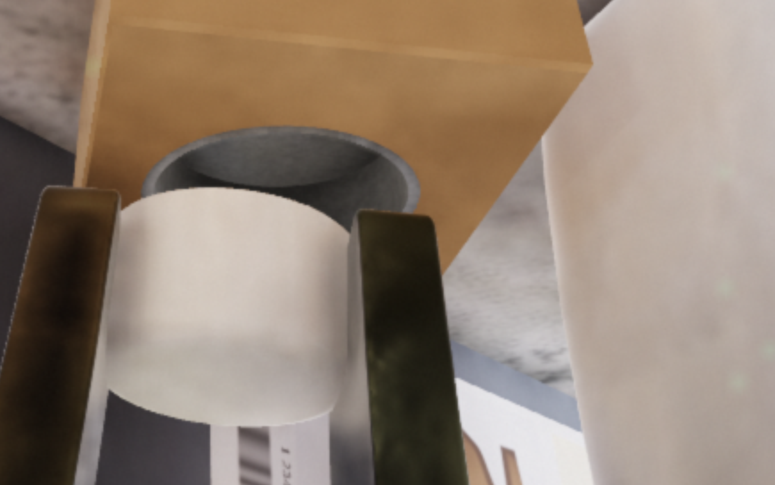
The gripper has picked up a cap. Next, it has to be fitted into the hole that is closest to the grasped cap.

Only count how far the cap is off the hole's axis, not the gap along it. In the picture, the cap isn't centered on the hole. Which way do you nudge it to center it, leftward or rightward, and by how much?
Rightward, 4.9 mm
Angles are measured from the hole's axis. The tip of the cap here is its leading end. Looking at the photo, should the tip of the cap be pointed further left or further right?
It should be pointed further left.
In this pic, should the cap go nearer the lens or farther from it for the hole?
Nearer
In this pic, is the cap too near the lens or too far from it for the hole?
Too far
